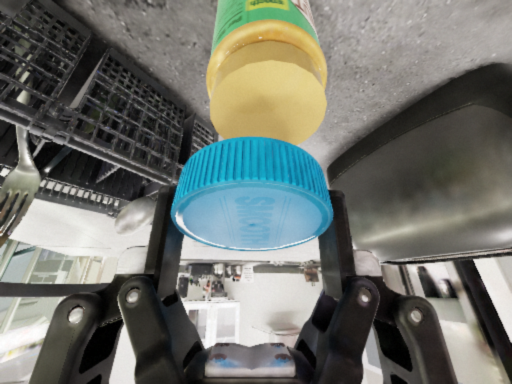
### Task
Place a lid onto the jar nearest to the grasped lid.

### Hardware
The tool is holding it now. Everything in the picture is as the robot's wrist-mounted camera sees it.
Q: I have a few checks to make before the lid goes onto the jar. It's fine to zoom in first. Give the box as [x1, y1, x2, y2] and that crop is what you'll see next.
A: [160, 20, 420, 280]
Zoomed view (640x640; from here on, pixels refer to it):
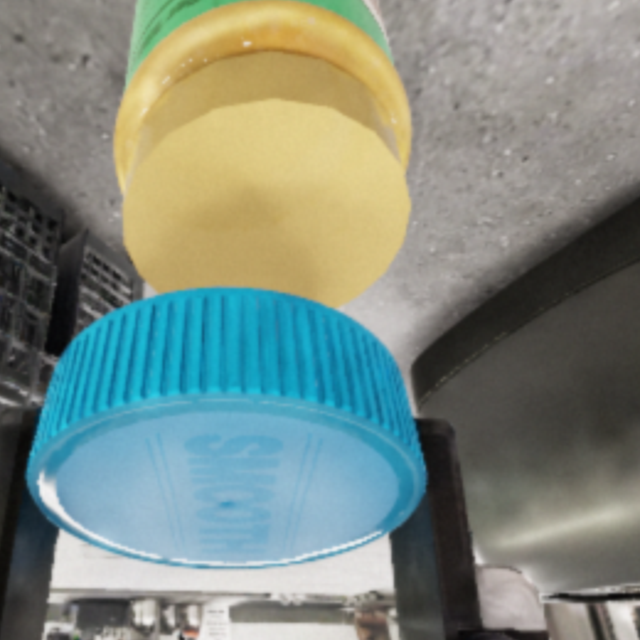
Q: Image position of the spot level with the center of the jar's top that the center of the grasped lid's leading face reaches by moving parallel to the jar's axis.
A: (227, 262)
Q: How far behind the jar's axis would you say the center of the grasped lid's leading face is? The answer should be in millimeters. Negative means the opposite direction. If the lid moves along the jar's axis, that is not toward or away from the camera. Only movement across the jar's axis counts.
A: 6
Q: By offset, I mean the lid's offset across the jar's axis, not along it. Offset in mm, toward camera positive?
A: -6 mm
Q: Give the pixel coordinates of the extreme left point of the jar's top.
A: (124, 247)
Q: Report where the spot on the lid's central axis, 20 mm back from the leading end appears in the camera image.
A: (227, 507)
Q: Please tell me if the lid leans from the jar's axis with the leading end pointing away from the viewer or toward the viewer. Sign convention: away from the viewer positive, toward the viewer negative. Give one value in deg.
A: 9
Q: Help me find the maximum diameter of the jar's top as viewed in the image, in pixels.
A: 288 px
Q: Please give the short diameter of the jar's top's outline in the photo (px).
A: 224 px
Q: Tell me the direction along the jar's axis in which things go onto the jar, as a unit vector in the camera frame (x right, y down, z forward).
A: [-0.01, -0.90, 0.43]
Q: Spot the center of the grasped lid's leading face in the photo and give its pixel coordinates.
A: (228, 420)
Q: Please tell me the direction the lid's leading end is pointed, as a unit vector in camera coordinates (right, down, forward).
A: [0.00, -0.82, 0.57]
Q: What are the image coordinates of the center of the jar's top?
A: (264, 242)
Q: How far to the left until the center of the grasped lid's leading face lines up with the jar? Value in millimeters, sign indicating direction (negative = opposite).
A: -9
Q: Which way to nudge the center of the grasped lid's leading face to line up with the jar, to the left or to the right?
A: right
